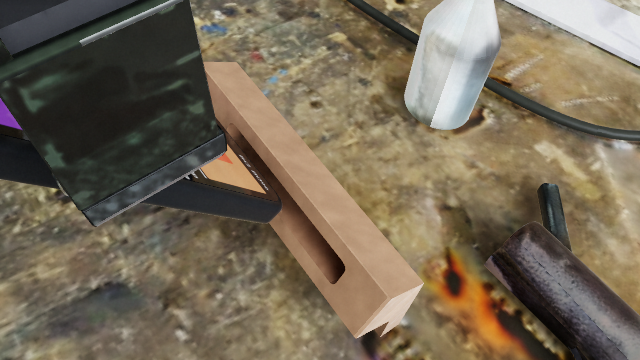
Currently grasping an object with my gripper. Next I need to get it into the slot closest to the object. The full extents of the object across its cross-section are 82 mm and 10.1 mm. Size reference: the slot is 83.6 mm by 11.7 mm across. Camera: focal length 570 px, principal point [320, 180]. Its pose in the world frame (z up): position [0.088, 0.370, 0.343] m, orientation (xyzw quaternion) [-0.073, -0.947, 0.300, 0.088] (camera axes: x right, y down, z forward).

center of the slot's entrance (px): [279, 198]
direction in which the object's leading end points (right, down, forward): [0.42, 0.15, 0.89]
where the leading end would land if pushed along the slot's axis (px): [236, 149]
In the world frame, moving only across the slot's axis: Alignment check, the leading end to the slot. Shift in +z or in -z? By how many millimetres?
1.8 mm +z
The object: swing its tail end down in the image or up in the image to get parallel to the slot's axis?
down
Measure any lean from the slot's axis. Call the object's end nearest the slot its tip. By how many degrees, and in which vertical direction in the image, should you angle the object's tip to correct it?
14° up
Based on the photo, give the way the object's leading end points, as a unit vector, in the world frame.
[-0.59, -0.29, -0.76]
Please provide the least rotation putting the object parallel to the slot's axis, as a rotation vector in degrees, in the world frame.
[-10, 22, -1]
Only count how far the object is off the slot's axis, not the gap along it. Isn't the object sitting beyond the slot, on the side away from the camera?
Yes
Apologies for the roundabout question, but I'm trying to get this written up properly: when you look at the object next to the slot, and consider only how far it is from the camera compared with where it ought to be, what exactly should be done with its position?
Move it closer to the camera
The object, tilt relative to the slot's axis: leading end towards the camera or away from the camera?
away
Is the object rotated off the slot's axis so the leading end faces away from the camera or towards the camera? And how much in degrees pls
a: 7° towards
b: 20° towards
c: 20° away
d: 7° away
c
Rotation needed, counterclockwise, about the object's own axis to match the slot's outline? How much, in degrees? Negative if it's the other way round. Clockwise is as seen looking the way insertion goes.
0
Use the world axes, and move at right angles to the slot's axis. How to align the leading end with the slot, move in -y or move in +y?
+y
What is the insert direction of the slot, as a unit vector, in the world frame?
[-0.82, -0.38, -0.42]
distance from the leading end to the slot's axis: 31.5 mm
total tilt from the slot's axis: 24°
